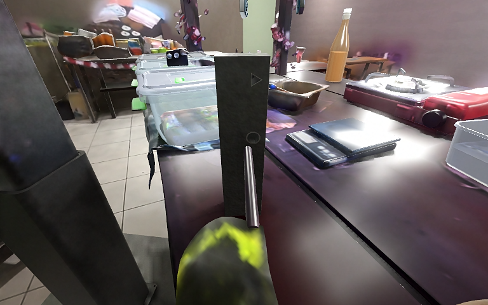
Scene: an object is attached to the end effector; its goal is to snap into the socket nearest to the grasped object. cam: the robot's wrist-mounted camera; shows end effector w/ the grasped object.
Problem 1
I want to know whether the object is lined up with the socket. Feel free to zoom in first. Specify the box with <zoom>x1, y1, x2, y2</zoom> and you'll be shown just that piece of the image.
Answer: <zoom>210, 100, 310, 200</zoom>
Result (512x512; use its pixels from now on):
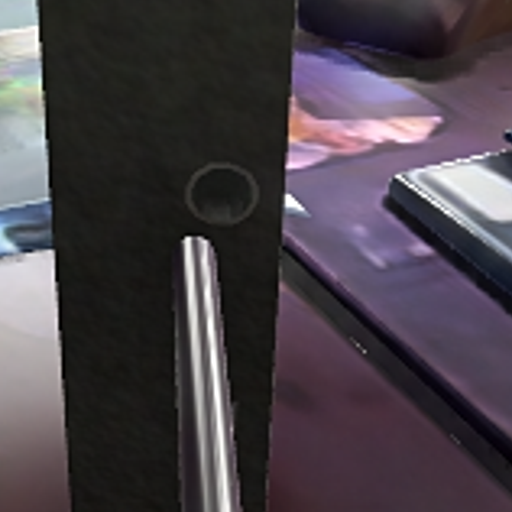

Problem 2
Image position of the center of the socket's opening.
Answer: (222, 194)

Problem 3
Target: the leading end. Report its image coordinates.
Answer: (193, 254)

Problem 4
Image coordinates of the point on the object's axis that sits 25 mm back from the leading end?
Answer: (202, 330)

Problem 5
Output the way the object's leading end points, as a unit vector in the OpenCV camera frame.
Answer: [-0.05, -0.52, 0.85]

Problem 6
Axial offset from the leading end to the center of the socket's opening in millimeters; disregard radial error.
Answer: 18 mm

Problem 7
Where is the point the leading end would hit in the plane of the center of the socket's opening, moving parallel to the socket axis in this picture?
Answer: (188, 209)

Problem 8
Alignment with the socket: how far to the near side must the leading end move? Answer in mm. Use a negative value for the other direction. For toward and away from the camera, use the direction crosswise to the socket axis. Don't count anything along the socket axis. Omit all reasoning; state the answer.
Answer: 2

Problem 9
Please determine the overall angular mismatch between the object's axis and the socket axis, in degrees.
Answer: 1.0
